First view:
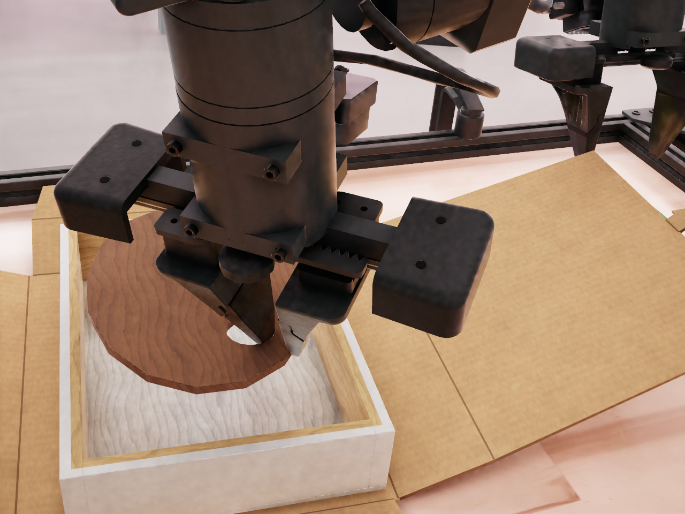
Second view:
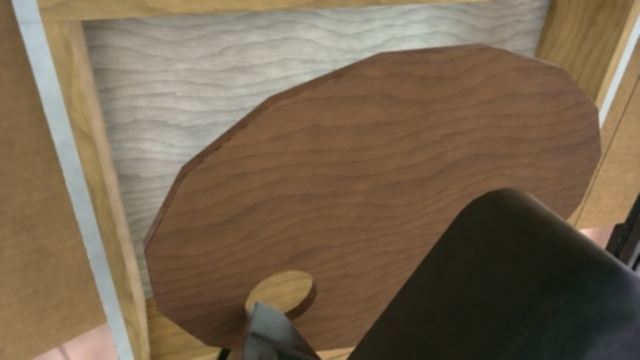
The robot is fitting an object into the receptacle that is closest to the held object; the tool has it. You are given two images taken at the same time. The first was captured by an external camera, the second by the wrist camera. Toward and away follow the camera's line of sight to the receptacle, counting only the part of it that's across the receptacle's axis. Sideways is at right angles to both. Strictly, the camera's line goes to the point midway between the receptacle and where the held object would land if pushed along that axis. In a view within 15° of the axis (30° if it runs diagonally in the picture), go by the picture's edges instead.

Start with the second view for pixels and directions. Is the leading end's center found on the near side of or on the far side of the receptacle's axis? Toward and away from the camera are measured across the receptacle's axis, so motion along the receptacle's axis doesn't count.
Near side
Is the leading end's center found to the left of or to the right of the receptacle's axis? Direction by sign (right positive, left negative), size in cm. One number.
-0.12
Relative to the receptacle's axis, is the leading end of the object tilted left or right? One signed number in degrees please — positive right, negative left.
-1.0
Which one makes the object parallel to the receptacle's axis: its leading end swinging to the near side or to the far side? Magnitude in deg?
0.8° to the far side
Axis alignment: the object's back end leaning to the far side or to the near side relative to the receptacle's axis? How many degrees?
0.8° to the far side
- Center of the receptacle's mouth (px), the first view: (205, 313)
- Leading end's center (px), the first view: (198, 289)
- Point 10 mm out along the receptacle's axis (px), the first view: (205, 299)
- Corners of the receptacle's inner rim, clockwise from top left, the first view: (76, 231), (288, 215), (370, 419), (81, 459)
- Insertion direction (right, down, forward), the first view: [-0.08, 0.82, 0.56]
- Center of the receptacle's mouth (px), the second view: (385, 188)
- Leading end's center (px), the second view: (403, 214)
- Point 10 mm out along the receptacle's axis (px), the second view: (398, 203)
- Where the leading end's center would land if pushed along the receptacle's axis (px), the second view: (375, 182)
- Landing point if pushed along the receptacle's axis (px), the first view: (199, 319)
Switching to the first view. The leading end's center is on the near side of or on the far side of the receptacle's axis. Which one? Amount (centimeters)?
0.51 cm to the near side
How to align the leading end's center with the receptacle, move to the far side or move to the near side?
Far side
